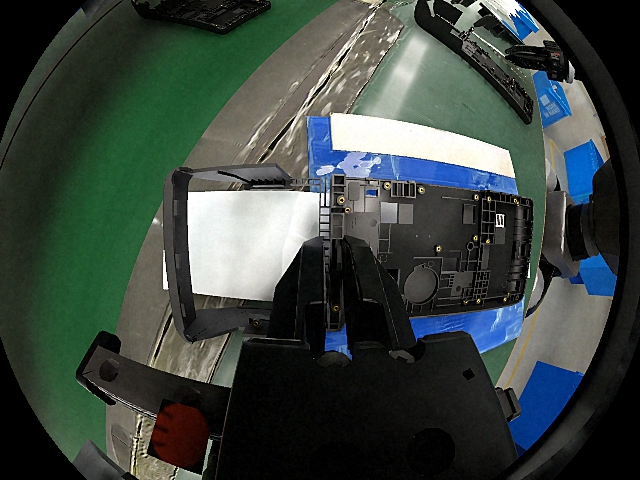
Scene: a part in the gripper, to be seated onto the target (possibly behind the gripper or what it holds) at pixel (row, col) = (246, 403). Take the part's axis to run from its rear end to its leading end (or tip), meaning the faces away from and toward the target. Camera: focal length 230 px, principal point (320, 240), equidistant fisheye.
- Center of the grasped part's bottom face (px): (409, 249)
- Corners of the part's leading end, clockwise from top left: (238, 179), (523, 198), (513, 298), (241, 308)
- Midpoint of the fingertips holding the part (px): (335, 232)
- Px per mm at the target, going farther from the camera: 1.3
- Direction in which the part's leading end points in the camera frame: [0.00, -0.11, 0.99]
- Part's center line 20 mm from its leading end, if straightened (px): (428, 247)
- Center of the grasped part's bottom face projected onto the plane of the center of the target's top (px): (395, 250)
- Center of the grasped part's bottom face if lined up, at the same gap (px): (418, 244)
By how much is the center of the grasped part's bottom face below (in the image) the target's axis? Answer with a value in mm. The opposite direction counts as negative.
+2
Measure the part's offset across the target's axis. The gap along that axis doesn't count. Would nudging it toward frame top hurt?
No
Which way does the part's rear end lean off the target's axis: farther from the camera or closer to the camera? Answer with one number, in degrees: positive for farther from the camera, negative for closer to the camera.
-8
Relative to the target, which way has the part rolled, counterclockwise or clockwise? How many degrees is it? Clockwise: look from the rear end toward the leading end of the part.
0 degrees
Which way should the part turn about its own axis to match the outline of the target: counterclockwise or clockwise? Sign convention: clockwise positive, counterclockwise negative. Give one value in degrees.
0
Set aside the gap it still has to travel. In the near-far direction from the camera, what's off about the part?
It's too near the camera.
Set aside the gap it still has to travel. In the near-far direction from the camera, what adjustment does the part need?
Move it farther from the camera.
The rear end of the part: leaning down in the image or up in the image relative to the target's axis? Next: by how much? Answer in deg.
11 degrees down
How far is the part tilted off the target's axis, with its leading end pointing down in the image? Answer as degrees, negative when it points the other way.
-11
